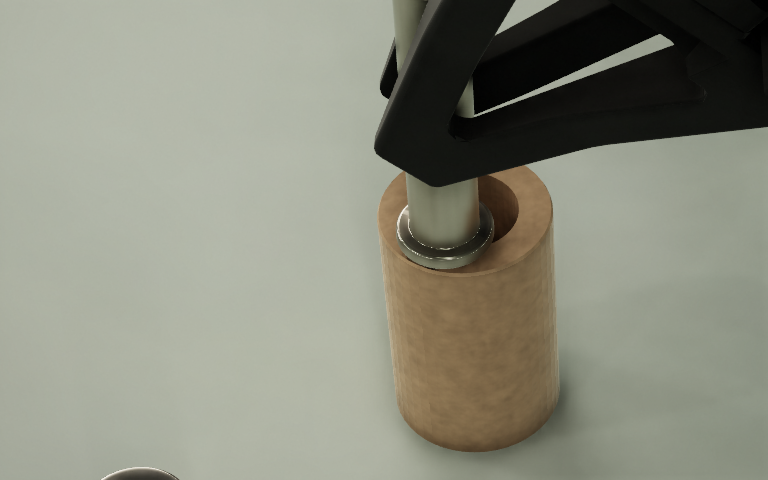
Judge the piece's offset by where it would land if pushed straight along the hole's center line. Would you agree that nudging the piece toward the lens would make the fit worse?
Yes
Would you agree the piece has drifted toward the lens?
Yes
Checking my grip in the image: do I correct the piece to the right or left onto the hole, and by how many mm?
Right, 3.9 mm
